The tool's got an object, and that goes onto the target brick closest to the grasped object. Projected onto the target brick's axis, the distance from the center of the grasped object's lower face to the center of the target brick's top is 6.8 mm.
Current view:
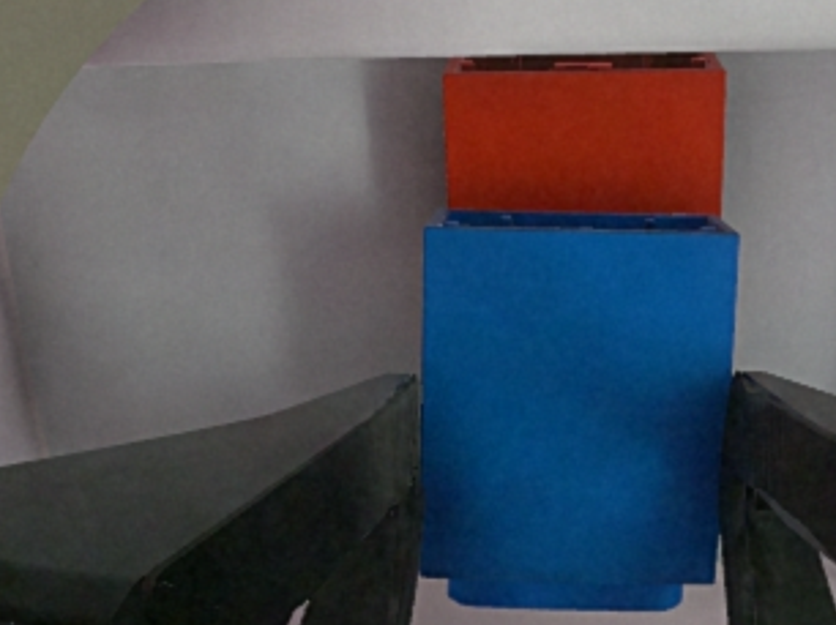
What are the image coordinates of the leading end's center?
(572, 376)

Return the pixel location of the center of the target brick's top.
(585, 233)

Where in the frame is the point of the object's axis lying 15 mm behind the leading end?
(575, 413)

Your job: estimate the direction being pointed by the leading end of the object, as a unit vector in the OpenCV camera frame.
[0.08, -0.05, 1.00]

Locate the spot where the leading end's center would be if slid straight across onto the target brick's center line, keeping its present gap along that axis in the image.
(587, 257)

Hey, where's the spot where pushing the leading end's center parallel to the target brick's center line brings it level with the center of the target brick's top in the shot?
(571, 348)

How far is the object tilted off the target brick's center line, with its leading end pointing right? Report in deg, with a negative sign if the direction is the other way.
-1

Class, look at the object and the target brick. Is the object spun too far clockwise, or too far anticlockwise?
clockwise

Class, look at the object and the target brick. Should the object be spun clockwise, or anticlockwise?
anticlockwise

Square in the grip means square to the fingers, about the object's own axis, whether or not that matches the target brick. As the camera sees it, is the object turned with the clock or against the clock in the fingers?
with

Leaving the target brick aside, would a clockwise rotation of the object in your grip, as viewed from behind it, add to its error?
Yes

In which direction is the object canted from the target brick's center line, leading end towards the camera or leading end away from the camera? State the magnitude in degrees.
Away, 14°

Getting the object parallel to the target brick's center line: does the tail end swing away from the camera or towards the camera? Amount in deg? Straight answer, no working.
Away, 14°

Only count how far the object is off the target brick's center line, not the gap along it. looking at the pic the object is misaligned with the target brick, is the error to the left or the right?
to the left

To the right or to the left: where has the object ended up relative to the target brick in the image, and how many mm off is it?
To the left, 2 mm

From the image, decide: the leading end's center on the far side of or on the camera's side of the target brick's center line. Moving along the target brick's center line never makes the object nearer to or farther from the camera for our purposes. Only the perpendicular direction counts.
Far side

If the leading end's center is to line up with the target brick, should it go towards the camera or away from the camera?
Towards

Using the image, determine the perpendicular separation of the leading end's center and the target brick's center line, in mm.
15 mm
